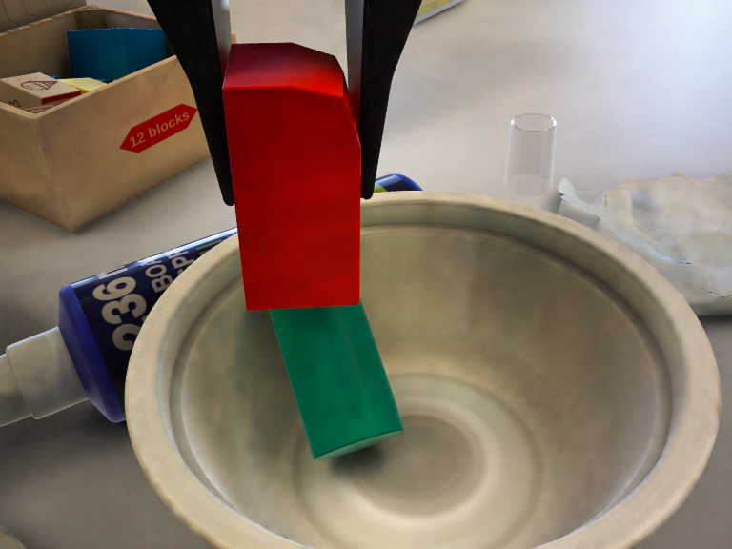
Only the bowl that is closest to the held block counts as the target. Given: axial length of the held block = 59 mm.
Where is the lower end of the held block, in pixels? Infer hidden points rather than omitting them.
(302, 275)

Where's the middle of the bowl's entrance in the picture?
(415, 332)

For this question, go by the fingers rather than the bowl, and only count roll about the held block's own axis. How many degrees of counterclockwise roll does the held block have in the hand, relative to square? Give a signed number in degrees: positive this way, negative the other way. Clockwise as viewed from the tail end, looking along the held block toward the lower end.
-1.0

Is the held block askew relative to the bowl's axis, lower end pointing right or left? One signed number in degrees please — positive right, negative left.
-3.5

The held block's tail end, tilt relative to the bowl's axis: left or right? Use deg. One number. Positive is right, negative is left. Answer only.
3.5

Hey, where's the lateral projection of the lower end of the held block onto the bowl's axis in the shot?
(414, 288)

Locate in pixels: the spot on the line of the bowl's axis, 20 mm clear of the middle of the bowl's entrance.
(414, 274)

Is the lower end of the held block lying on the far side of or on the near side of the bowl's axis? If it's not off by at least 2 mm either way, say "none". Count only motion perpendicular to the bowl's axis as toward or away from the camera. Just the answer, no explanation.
far side

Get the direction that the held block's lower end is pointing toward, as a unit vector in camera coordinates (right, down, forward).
[-0.01, 0.81, 0.58]

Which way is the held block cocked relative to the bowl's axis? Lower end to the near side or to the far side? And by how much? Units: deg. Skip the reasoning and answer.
near side, 0.7°
